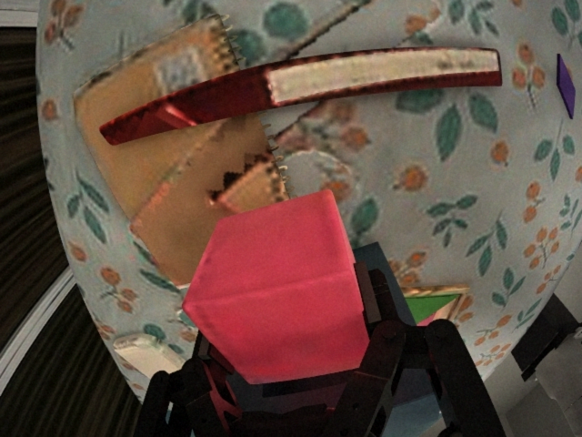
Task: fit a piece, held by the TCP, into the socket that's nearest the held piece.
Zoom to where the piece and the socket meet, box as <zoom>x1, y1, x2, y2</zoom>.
<zoom>160, 97, 500, 437</zoom>
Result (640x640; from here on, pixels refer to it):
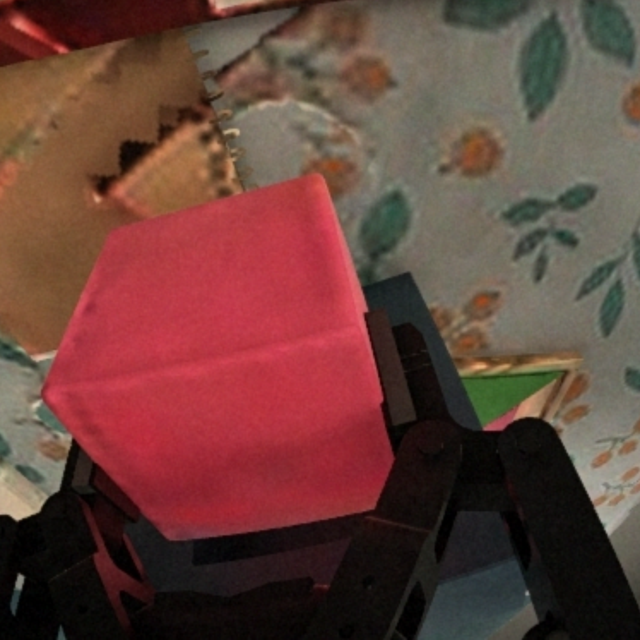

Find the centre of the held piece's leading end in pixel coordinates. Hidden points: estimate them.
(283, 431)

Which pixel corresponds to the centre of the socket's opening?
(288, 466)

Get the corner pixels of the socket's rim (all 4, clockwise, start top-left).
(201, 418), (367, 373), (405, 522), (192, 566)

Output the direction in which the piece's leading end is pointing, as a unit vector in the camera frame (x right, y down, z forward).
[0.31, 0.83, 0.47]

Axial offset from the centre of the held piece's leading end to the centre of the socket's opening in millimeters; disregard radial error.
30.5 mm

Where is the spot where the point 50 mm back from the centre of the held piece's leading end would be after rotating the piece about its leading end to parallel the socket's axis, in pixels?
(226, 317)

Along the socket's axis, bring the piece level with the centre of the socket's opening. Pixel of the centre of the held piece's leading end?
(308, 480)

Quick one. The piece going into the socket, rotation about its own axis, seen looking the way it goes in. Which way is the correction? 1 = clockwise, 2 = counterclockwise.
2

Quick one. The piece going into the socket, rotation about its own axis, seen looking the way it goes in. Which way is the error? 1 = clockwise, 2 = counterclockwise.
1

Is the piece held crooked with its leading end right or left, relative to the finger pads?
Left

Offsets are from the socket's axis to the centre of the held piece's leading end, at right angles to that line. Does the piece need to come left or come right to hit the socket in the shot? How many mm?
Left, 4.1 mm

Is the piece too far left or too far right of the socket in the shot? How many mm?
Right, 4.1 mm

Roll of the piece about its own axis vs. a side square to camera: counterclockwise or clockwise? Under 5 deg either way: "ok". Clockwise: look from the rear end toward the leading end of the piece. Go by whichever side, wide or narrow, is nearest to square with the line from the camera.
Clockwise

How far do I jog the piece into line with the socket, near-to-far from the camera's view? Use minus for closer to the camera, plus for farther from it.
+10.6 mm

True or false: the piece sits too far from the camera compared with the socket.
False

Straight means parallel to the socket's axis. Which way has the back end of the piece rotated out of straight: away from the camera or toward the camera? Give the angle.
Toward the camera, 2°

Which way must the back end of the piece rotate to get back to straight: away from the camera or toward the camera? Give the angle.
Away from the camera, 2°

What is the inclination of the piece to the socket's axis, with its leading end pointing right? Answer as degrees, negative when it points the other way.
-1
